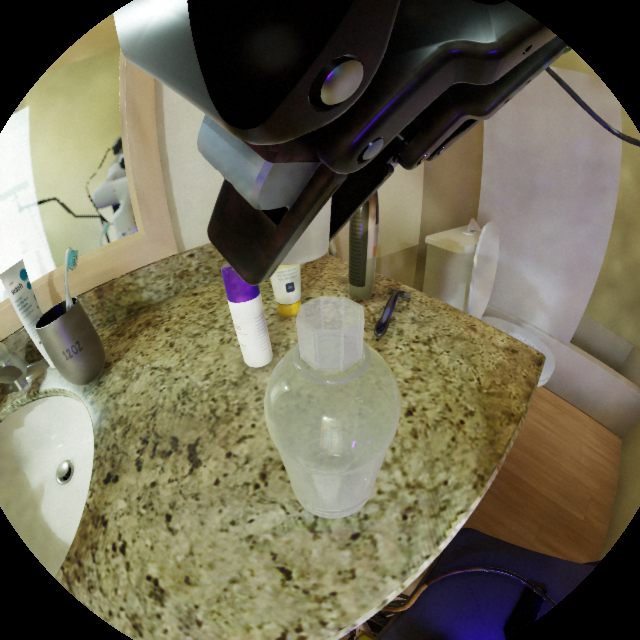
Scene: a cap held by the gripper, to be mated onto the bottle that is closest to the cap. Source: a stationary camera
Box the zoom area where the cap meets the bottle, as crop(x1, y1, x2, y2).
crop(170, 140, 420, 390)
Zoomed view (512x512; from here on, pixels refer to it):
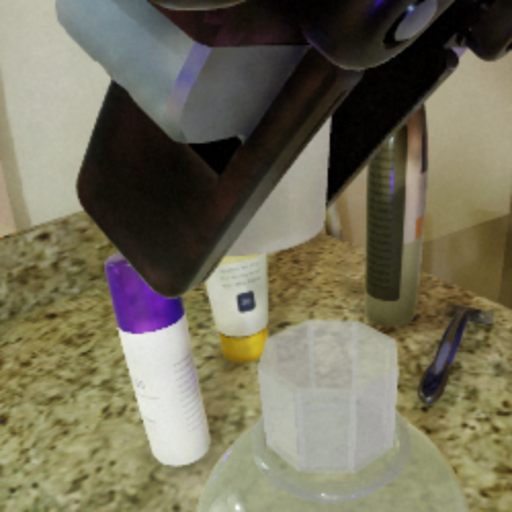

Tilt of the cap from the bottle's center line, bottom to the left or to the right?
Left

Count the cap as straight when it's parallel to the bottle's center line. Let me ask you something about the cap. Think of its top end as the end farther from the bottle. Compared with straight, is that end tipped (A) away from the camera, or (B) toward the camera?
B
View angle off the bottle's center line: 57°
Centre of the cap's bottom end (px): (229, 216)
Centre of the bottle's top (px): (328, 353)
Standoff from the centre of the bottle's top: 21.2 mm
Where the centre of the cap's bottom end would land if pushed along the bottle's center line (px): (243, 339)
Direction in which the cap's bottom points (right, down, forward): [-0.06, 0.79, 0.61]
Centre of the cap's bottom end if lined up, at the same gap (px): (324, 222)
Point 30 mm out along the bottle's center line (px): (322, 159)

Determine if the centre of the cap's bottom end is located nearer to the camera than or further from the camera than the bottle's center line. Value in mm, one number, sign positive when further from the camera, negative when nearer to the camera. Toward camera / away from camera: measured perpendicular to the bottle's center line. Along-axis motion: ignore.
6.1

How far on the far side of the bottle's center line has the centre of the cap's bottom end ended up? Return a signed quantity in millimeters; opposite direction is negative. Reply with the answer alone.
6.1
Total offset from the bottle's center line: 14.7 mm
